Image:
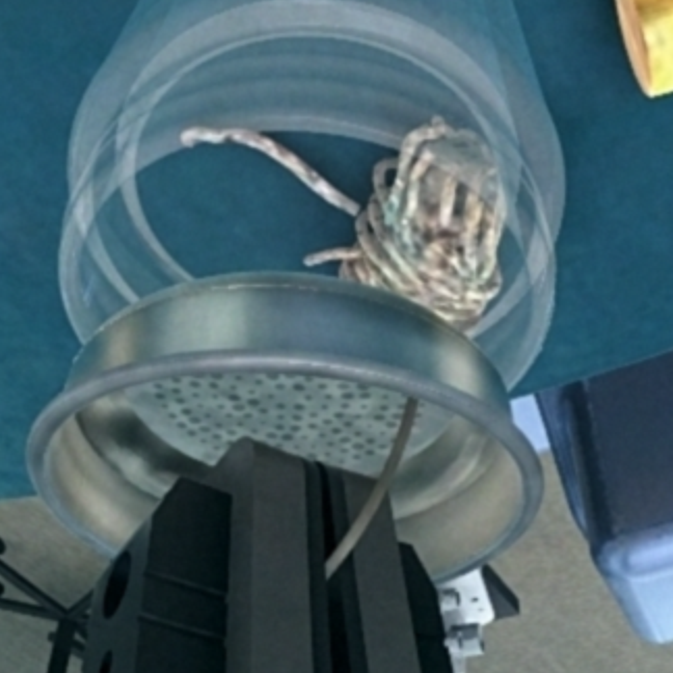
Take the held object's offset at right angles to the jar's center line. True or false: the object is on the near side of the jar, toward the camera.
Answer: False
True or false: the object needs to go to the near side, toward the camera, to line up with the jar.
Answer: True
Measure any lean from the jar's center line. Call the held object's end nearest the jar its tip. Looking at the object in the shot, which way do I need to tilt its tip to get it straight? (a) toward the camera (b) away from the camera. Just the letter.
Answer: b
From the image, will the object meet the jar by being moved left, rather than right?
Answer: No
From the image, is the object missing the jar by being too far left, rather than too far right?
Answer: Yes
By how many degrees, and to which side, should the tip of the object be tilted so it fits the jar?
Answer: 2° to the right
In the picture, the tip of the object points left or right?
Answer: left
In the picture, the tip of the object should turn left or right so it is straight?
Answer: right
